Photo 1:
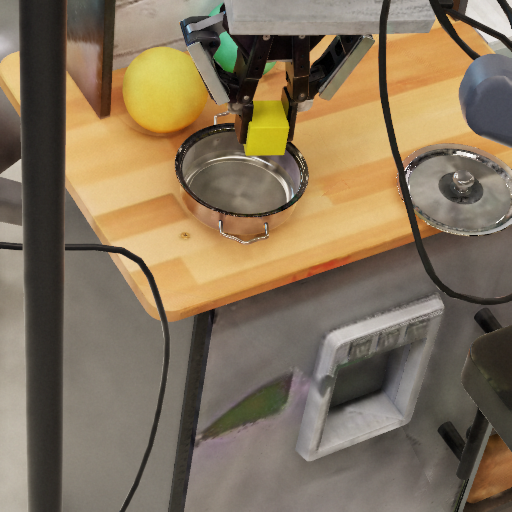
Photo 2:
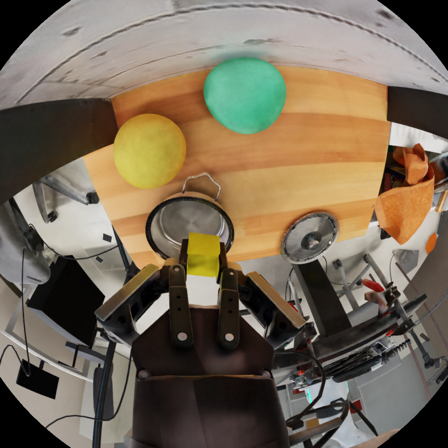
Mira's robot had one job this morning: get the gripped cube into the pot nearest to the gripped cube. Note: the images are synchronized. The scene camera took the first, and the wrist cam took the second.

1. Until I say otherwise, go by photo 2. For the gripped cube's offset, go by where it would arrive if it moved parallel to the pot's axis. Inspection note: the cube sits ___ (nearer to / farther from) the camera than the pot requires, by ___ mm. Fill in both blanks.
Nearer to, 7.5 mm
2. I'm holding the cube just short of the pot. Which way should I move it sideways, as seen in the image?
Left.
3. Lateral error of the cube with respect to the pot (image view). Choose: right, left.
Right
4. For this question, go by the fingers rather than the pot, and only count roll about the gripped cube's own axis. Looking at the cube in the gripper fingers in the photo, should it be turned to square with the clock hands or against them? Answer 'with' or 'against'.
against
